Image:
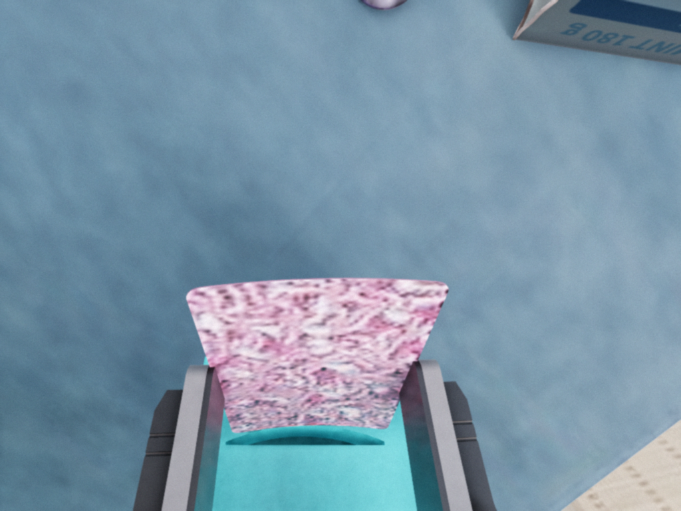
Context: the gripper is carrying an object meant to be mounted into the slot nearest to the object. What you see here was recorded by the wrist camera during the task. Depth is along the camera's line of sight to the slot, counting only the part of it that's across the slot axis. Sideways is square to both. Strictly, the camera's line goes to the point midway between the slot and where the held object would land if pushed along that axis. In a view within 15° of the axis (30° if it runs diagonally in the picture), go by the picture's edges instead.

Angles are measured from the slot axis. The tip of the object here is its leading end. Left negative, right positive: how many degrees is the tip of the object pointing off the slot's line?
6°
